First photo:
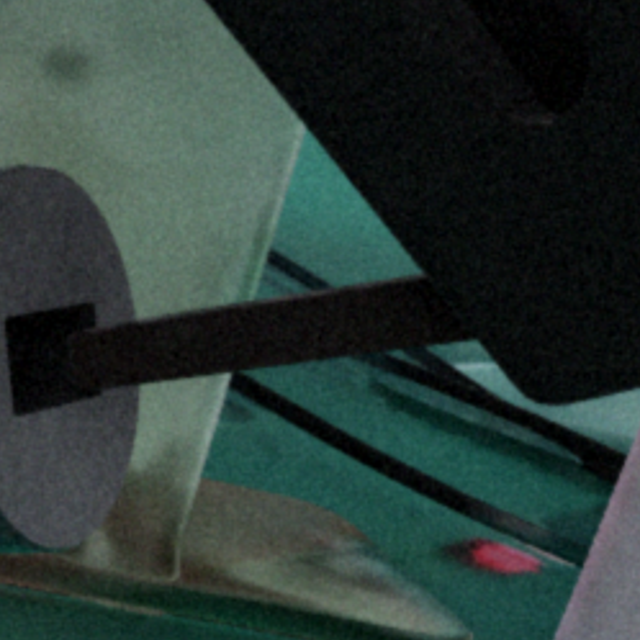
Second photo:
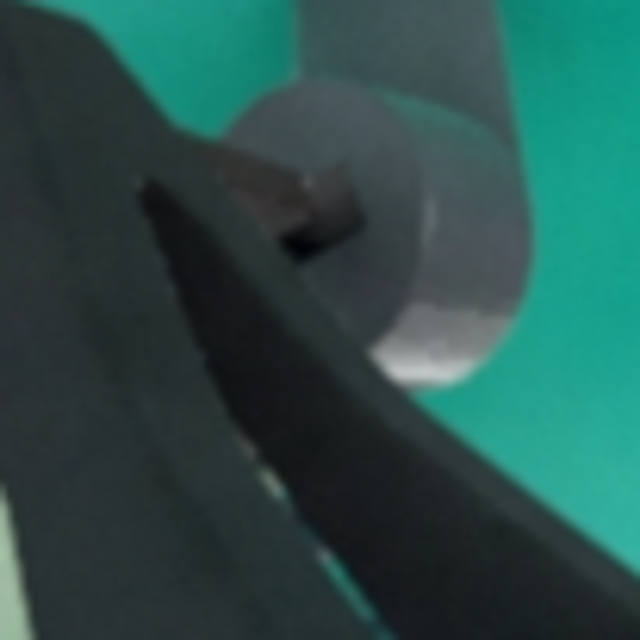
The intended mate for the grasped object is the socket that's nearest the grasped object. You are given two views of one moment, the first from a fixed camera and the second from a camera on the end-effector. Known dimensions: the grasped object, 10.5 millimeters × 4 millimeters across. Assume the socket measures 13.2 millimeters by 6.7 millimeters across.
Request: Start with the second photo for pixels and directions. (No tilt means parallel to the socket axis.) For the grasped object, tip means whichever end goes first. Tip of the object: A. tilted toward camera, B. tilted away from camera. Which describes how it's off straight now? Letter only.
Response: B

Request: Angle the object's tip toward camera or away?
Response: toward

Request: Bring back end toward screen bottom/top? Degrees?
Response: Toward screen bottom, 3°

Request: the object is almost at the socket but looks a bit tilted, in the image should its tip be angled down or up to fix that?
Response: its tip should be angled up.

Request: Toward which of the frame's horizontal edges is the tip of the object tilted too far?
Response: Toward the bottom edge
